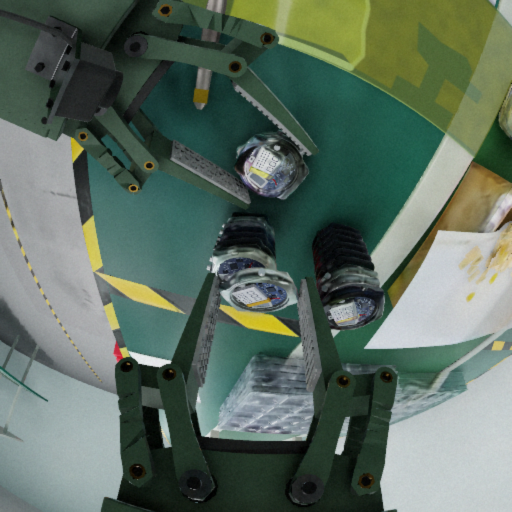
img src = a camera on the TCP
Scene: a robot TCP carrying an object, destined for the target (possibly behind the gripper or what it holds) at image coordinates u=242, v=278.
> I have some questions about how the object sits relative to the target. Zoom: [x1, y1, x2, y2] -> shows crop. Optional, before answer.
[200, 170, 390, 360]
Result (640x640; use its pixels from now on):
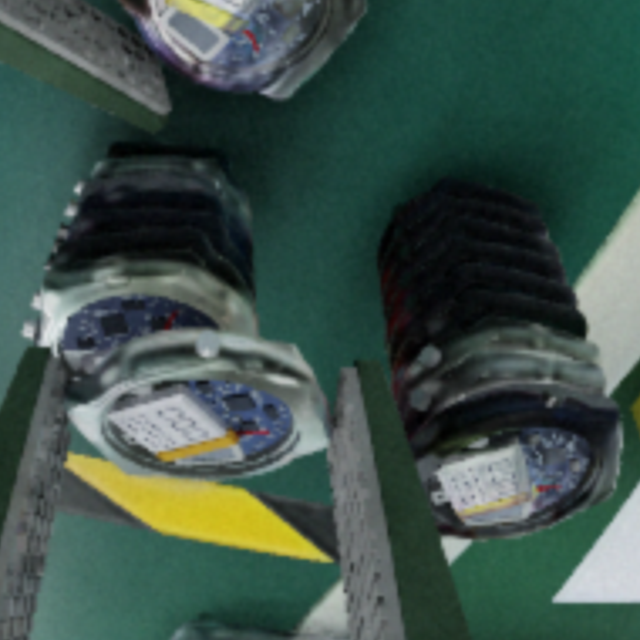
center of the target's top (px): (143, 365)
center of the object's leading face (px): (202, 390)
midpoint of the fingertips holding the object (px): (201, 401)
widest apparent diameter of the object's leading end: 222 px
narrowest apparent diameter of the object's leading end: 117 px
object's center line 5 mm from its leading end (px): (201, 412)
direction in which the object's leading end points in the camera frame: [0.04, -0.78, 0.62]
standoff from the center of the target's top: 5 mm
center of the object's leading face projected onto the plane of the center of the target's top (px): (203, 369)
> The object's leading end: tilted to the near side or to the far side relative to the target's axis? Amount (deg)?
near side, 9°
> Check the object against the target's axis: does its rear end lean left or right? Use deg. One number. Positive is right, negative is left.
2
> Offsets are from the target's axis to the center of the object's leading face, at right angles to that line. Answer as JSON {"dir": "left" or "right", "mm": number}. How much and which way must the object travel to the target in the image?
{"dir": "left", "mm": 12}
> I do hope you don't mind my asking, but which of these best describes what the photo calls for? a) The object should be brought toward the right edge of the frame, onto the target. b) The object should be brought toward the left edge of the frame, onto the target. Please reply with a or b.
b
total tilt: 9°
